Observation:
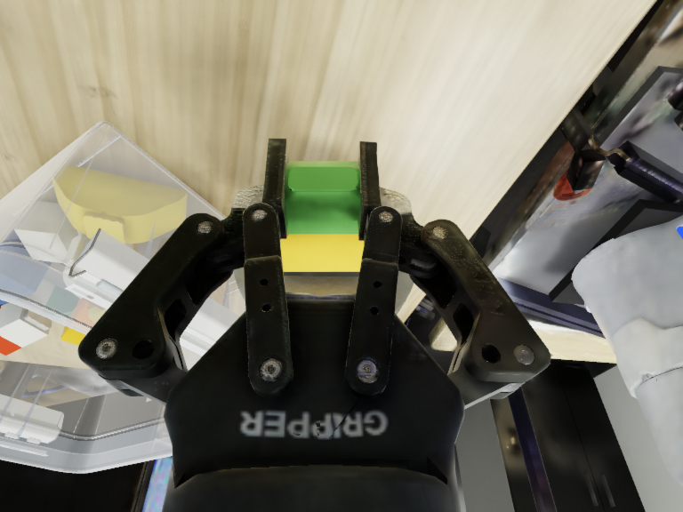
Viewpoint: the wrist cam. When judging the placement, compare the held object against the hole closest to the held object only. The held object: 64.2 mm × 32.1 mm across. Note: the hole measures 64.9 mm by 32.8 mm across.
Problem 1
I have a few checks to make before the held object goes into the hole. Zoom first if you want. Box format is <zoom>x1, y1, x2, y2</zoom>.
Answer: <zoom>210, 80, 450, 320</zoom>
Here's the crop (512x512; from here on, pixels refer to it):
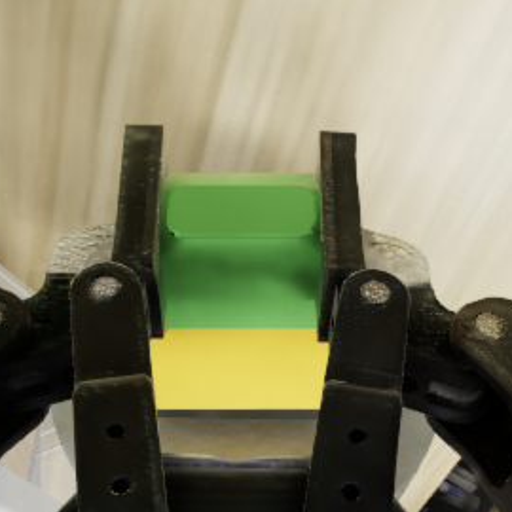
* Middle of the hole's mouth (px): (247, 363)
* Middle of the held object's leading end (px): (246, 352)
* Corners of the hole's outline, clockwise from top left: (136, 309), (360, 313), (363, 420), (128, 416)
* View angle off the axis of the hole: 22 deg
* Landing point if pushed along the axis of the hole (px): (247, 373)
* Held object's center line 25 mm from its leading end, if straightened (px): (246, 312)
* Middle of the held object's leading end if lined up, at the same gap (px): (247, 342)
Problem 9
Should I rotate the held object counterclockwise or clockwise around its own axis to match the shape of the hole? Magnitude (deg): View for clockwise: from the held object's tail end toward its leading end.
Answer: Clockwise, 1 deg
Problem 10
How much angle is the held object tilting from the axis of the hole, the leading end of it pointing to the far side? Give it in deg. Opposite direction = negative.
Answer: 0
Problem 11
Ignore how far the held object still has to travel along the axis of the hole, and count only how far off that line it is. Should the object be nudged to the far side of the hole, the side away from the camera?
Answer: Yes
